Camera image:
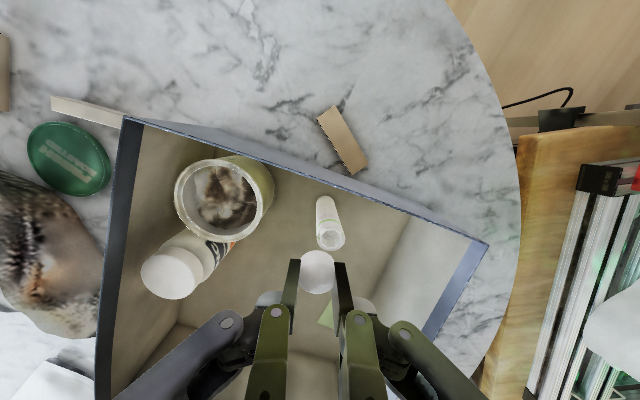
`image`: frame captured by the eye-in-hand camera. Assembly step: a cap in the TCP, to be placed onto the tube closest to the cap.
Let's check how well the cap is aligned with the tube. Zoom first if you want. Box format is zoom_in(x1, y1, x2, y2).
zoom_in(260, 200, 360, 300)
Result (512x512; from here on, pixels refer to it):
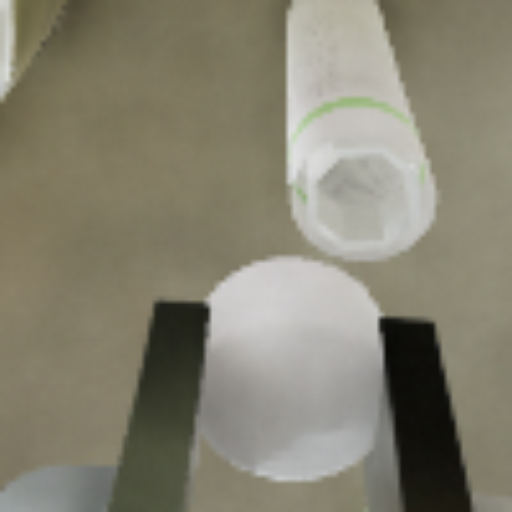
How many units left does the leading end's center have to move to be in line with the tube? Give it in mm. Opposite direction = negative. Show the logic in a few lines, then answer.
Leading end at (290, 336), tube at (363, 199)
Gap along the axis ≈ 32.2 mm
Pushed straight on, it lands at (290, 217)
Its miss has a component of 74.4 px left
Scale that way ≈ 6.14 px/mm
Offset = 74.4 / 6.14 = 12.1 mm
Answer: -12.1
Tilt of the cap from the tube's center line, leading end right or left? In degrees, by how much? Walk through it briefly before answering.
Leading end at (290, 336)
10 mm back along its center line: (292, 384)
If it were straight, that would be at (290, 385)
The difference has a component of 1.2 px right
At about 8.11 px/mm, that's 1.2 / 8.11 = 0.1 mm
Its back end leans asin(0.1 / 10) = 1° that way, so its leading end points left
Answer: Left, 1 degree
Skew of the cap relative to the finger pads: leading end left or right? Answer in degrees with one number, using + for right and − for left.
-1
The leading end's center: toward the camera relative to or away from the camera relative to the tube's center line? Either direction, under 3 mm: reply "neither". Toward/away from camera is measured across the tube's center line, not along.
neither
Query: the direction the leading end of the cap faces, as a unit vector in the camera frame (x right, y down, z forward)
[-0.03, -0.27, 0.96]
